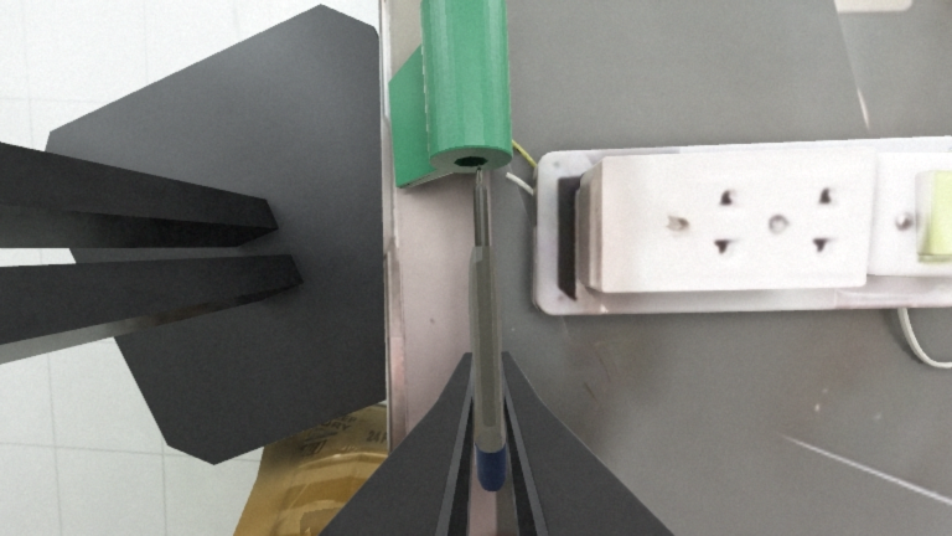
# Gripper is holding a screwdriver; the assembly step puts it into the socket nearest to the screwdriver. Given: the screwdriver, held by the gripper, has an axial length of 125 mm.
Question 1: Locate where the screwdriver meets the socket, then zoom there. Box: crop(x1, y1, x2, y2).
crop(440, 120, 570, 250)
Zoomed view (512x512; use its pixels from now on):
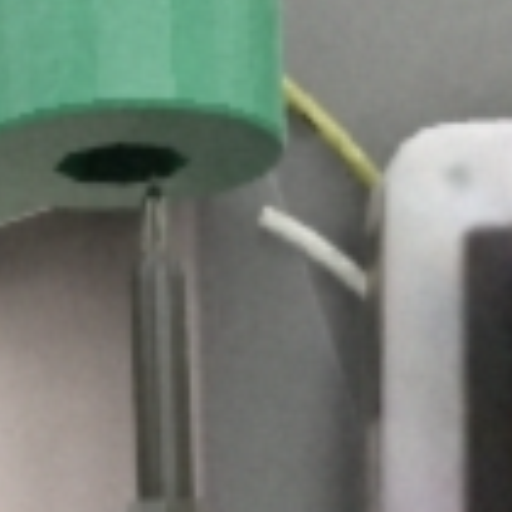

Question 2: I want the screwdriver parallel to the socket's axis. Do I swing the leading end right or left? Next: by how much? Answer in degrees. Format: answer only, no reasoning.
left, 1 degree

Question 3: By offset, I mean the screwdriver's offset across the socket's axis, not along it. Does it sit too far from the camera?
No.

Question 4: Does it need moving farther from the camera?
Yes.

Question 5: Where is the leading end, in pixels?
[152, 175]

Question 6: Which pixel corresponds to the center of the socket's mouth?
[121, 165]

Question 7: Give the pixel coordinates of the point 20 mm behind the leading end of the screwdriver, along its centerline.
[161, 393]

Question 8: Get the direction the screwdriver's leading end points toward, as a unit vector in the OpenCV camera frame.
[-0.04, -1.00, -0.08]

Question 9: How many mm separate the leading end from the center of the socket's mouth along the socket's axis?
2 mm

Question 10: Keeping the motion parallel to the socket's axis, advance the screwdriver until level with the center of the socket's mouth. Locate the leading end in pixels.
[151, 152]

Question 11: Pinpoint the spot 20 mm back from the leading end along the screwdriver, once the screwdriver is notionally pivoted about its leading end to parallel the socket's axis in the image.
[163, 392]

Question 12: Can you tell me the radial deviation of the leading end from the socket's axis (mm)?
4 mm
